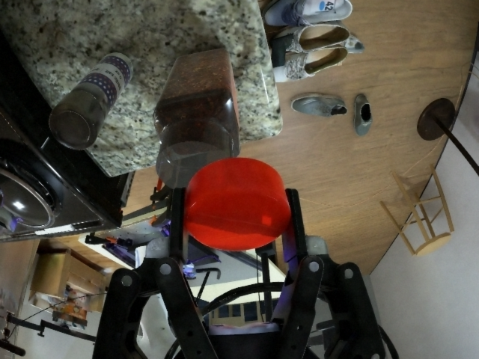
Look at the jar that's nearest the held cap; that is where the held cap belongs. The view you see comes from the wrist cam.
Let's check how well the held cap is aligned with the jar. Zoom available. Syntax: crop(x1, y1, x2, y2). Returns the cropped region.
crop(110, 50, 380, 320)
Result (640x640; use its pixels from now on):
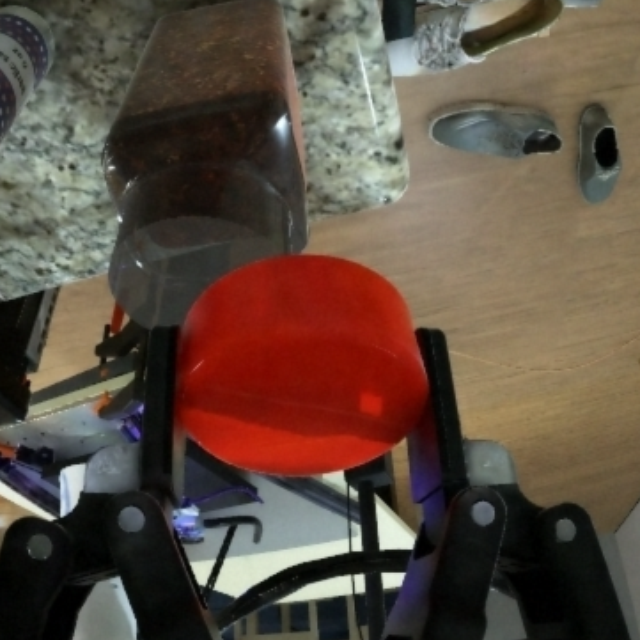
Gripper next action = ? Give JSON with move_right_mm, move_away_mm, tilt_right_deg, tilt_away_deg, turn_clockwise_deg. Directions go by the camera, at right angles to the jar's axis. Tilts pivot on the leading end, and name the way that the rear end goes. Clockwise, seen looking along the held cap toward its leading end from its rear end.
{"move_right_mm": -25.1, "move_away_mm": 3.4, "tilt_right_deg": 0, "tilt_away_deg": 6, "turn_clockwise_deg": 0}
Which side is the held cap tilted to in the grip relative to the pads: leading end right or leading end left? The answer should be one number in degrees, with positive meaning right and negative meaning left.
0.2
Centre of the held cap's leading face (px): [297, 341]
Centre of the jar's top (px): [200, 288]
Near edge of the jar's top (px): [196, 215]
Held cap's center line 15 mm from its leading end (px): [301, 390]
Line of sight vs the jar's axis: 47.7 degrees
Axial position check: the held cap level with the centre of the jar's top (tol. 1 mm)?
No
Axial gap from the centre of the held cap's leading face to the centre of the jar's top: 19.8 mm
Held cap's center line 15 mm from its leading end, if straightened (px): [300, 393]
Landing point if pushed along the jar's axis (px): [294, 281]
